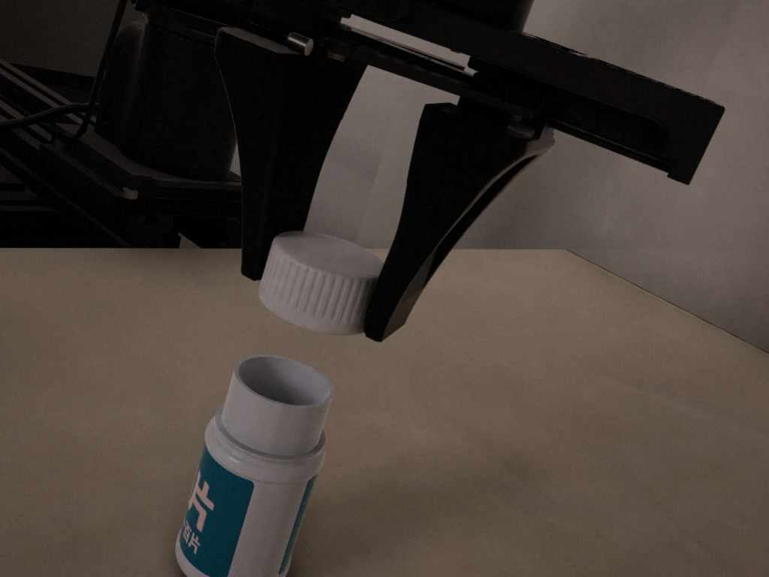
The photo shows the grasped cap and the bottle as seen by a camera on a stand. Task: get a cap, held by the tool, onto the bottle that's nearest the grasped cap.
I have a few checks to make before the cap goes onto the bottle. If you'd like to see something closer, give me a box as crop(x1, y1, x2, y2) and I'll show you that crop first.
crop(200, 220, 410, 430)
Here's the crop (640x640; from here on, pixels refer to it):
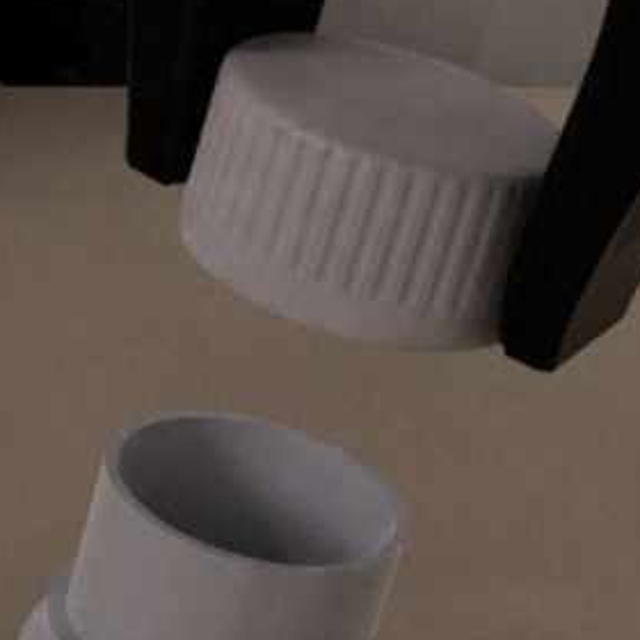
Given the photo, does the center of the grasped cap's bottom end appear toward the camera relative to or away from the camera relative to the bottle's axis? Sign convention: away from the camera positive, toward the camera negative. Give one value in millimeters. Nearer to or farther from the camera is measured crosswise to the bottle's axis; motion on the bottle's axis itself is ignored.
7.2
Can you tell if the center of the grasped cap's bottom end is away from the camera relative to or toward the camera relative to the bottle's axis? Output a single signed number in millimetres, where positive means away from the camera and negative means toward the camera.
7.2
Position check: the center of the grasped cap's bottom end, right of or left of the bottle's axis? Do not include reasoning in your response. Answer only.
Right
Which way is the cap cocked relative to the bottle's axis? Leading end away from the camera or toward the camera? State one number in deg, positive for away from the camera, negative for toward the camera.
0
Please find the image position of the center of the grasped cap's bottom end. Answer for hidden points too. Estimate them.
[354, 267]
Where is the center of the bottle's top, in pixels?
[258, 487]
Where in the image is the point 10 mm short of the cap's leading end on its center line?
[381, 175]
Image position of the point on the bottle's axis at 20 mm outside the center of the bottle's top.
[311, 308]
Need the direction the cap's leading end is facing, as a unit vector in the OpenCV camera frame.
[-0.30, 0.90, 0.33]
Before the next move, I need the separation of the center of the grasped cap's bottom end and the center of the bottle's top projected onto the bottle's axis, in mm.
22.5 mm
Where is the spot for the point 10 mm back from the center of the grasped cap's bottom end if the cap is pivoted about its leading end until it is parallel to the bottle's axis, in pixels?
[381, 175]
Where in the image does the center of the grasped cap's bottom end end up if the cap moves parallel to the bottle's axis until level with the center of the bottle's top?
[294, 464]
